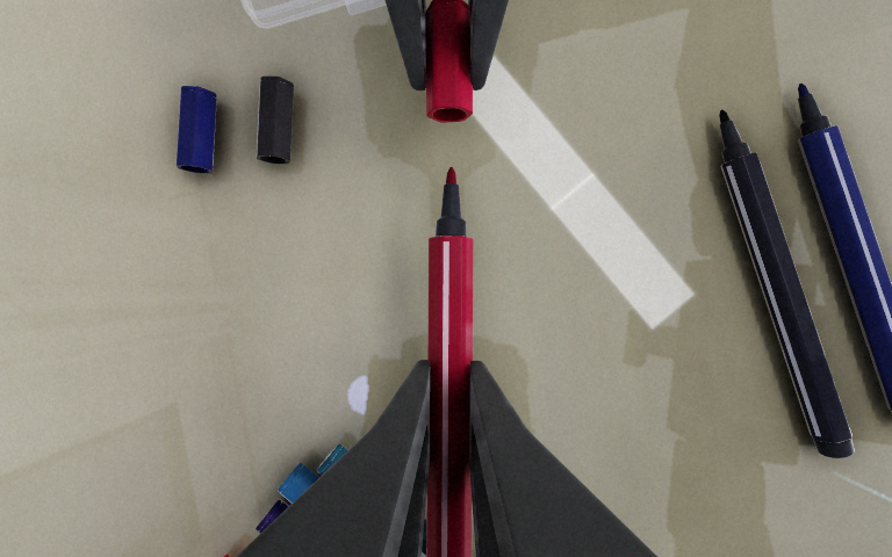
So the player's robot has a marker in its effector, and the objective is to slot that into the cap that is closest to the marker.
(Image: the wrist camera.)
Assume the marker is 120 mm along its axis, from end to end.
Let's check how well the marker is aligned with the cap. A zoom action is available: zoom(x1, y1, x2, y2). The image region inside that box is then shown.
zoom(340, 40, 610, 310)
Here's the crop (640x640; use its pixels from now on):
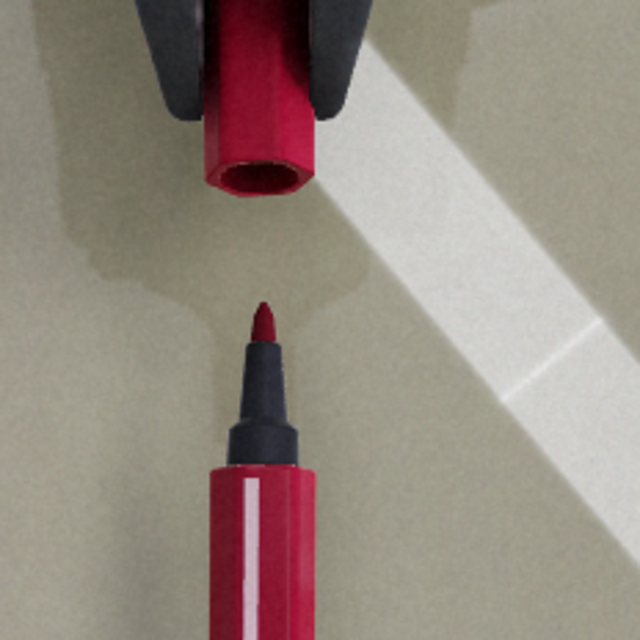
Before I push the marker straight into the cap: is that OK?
Yes. It's lined up and straight, so push it straight in.
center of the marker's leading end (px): (263, 301)
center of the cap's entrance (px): (259, 179)
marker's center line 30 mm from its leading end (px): (262, 589)
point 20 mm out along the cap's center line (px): (261, 370)
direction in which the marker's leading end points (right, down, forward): [0.01, -1.00, 0.01]
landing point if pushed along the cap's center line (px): (262, 177)
